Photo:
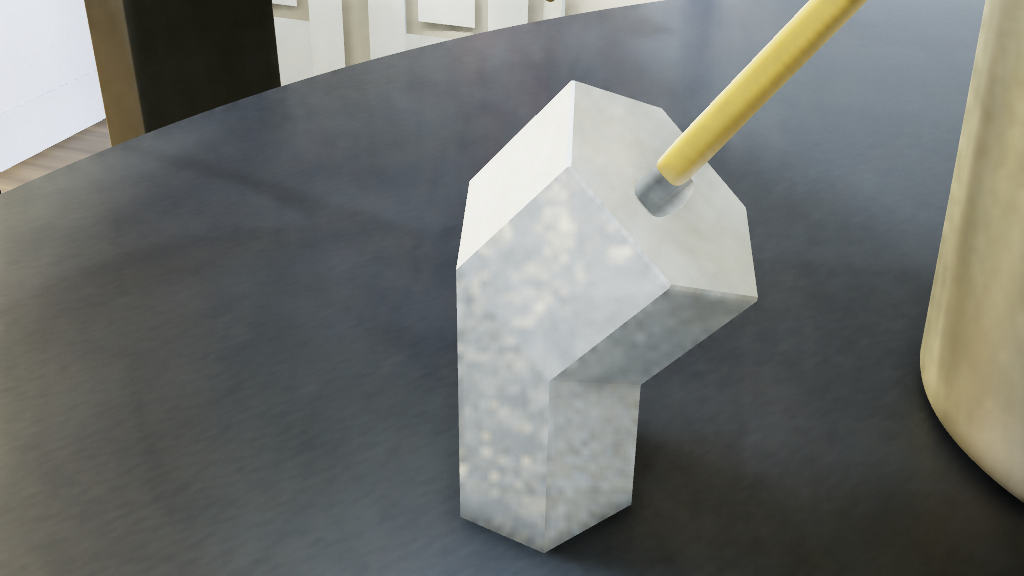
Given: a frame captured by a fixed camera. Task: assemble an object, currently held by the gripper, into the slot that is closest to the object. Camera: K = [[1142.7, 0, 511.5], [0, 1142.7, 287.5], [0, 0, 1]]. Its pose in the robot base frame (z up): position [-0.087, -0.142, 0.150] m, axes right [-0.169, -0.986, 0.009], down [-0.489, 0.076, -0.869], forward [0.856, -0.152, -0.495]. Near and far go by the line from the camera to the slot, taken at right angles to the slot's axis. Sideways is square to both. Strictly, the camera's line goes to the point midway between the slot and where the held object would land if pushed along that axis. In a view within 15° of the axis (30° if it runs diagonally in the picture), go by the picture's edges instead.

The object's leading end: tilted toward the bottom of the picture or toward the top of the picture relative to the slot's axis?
down

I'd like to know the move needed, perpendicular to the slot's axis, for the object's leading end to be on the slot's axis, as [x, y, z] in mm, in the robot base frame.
[-0.2, -1.4, -1.1]

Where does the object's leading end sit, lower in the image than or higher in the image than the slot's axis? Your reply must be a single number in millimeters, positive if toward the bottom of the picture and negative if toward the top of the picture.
-1.6

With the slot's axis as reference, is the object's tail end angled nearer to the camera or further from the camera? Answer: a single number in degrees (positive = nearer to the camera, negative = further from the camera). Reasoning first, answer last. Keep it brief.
If it were straight, the object would be seen about 66° from end-on
It's seen about 64° from end-on
Its tail end leans 66 - 64 = 2° nearer to the camera, so its leading end points further from the camera
=> 2

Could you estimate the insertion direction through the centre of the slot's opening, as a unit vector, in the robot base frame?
[0.32, 0.57, -0.76]

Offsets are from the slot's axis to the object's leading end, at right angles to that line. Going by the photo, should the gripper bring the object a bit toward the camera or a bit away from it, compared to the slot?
A bit away from the camera, 0.7 mm.

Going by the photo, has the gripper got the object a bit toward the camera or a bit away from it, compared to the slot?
A bit toward the camera, 0.7 mm.

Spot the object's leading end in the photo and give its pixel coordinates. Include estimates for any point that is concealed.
(675, 167)

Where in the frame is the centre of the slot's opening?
(666, 188)

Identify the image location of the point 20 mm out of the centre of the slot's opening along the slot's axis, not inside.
(752, 115)

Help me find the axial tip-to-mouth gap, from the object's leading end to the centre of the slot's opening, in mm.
4.2 mm

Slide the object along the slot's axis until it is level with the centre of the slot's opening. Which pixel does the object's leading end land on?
(658, 182)

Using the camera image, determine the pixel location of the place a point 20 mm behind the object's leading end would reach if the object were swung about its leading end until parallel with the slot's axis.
(763, 92)
